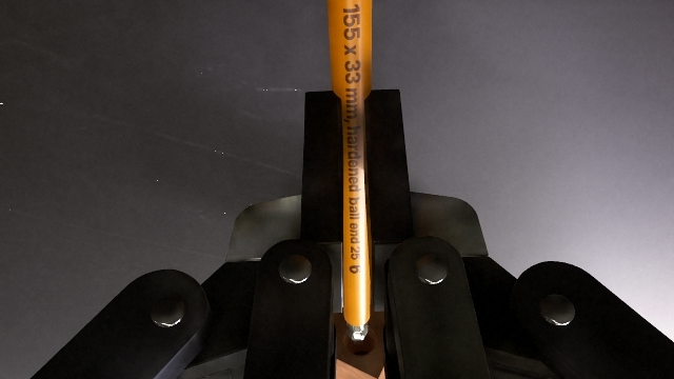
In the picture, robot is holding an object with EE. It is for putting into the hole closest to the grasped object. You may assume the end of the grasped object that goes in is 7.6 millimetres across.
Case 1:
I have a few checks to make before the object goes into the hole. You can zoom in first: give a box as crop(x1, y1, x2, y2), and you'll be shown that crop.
crop(290, 269, 400, 379)
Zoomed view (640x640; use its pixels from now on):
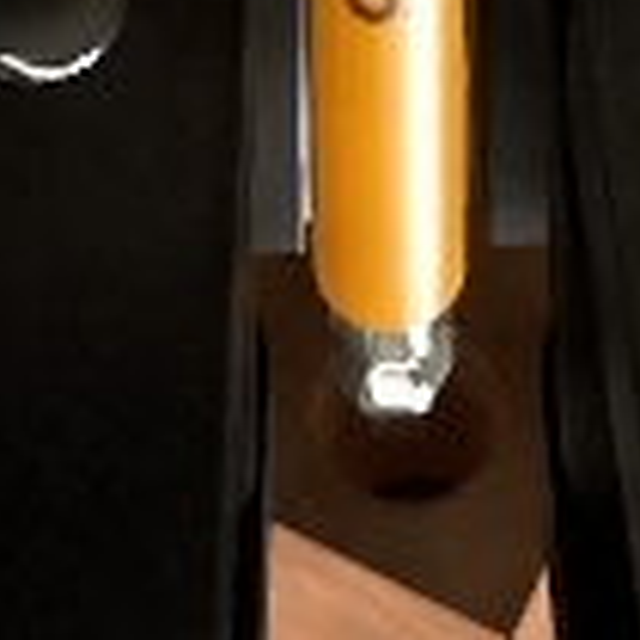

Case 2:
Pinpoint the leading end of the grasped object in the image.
(392, 374)

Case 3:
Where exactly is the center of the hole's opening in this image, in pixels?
(407, 408)

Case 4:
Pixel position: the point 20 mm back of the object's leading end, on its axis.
(388, 181)

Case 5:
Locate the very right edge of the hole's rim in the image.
(503, 404)

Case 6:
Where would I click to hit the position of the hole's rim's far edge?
(402, 316)

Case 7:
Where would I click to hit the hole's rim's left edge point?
(311, 413)

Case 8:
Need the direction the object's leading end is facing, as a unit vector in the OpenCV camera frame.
[0.03, 0.63, 0.78]

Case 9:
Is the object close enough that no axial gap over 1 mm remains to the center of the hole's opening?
no

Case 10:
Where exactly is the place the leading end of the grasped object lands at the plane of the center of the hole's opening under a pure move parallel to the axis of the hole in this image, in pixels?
(395, 441)

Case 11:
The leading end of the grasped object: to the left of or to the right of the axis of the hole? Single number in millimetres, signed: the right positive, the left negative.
-1

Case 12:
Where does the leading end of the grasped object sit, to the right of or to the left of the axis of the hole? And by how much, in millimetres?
left, 1 mm

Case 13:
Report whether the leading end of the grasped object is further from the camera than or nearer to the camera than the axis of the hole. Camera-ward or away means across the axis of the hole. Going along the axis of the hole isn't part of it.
nearer

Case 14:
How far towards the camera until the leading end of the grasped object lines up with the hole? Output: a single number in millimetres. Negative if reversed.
-2

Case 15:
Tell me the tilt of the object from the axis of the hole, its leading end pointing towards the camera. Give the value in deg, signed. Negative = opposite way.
+7.4

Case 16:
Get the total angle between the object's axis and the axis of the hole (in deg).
7.5°
